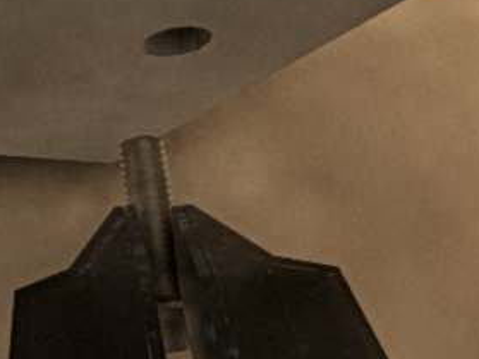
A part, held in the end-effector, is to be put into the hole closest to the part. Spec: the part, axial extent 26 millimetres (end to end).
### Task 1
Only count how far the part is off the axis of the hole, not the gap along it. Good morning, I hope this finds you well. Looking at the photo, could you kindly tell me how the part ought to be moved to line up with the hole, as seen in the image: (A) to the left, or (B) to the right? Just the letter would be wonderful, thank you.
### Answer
B
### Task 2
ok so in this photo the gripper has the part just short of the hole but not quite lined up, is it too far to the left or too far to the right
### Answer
too far to the left
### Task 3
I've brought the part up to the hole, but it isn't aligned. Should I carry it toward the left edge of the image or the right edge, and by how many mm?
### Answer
The right edge, 6.4 mm
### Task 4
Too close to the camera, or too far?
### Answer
Too far.
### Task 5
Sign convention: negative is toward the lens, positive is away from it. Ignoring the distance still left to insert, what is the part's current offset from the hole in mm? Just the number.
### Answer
3.7
